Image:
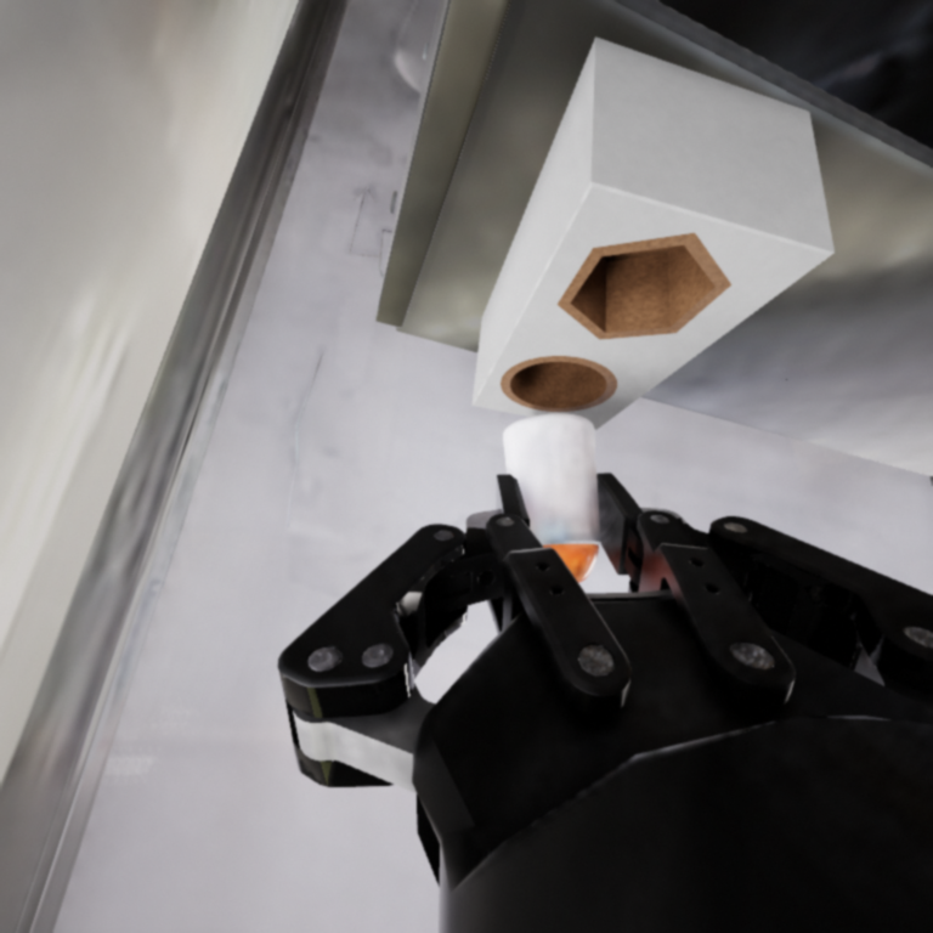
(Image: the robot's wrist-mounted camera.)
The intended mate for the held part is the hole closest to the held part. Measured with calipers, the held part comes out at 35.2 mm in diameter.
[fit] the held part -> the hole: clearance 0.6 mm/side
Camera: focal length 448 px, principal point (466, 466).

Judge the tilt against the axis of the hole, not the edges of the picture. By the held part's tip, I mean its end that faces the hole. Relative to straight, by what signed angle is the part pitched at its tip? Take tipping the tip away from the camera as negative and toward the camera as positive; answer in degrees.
+5°

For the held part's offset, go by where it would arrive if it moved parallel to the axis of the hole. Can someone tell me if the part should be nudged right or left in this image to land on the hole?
It should be nudged right.

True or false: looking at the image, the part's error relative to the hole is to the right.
False

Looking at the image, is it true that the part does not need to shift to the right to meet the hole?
No

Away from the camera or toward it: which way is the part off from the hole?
away

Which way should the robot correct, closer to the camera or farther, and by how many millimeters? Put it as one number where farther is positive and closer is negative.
-7.7 mm

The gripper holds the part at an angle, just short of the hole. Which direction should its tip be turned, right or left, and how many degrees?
Right, 7 degrees
